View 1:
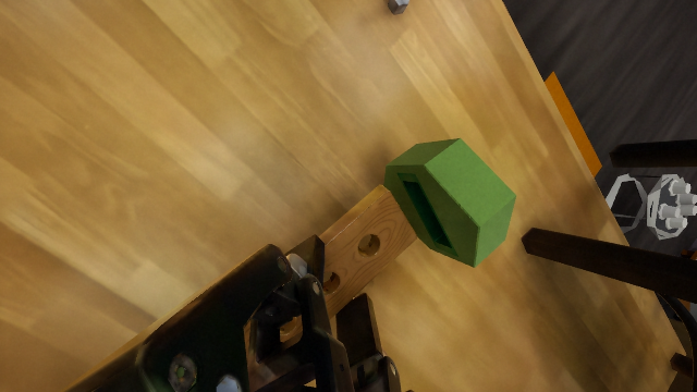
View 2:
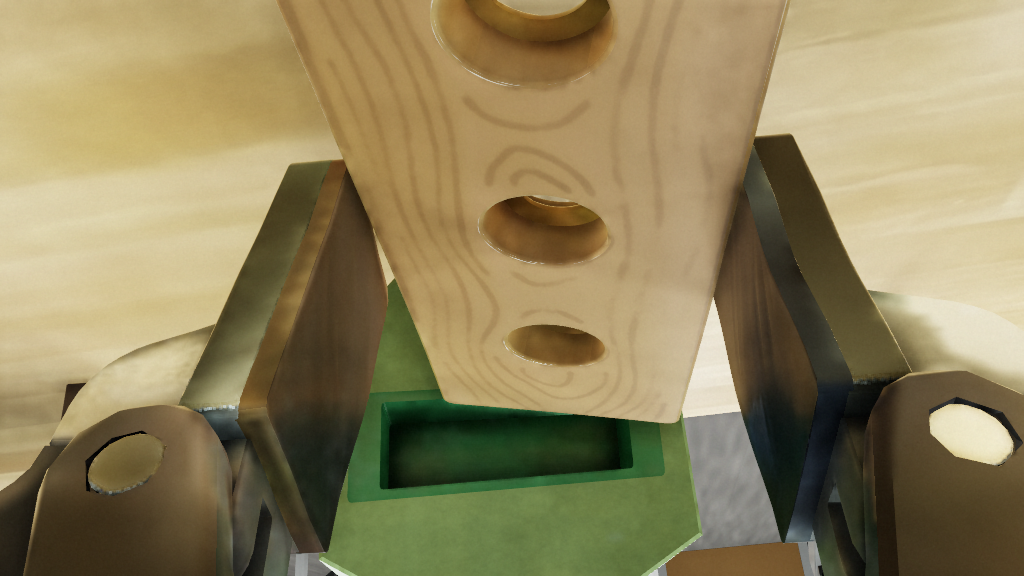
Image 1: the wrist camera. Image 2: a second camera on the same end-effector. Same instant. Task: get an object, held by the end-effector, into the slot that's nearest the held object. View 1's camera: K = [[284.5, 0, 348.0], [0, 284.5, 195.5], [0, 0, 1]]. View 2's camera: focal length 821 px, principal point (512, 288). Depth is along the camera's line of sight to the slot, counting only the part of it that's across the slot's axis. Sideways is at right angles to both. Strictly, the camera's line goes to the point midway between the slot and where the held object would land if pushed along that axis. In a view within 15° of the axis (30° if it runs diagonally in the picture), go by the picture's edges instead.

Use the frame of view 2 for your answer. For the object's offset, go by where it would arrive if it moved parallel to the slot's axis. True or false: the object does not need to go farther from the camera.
True
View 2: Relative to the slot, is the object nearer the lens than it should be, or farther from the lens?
Farther
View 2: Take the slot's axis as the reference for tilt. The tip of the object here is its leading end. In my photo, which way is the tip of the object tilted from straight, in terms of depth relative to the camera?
Toward the camera
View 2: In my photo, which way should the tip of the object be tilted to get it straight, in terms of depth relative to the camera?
Away from the camera
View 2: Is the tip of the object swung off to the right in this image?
Yes.
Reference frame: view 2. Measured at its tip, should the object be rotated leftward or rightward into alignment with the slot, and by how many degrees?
Leftward, 7°
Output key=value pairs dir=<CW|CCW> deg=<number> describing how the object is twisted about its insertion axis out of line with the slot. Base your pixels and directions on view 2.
dir=CW deg=13
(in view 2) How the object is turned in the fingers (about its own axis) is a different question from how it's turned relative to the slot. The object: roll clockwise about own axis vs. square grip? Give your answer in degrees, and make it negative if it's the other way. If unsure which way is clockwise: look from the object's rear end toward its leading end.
9
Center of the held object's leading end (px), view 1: (401, 210)
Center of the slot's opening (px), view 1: (427, 214)
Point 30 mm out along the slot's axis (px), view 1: (389, 245)
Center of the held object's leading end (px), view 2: (563, 390)
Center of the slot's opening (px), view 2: (506, 437)
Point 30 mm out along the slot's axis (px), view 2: (510, 382)
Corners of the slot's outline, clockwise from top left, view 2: (380, 402), (624, 389), (635, 473), (379, 489)
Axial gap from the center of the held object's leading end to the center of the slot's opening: 11.3 mm
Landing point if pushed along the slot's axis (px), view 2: (558, 410)
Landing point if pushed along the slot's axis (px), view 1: (415, 199)
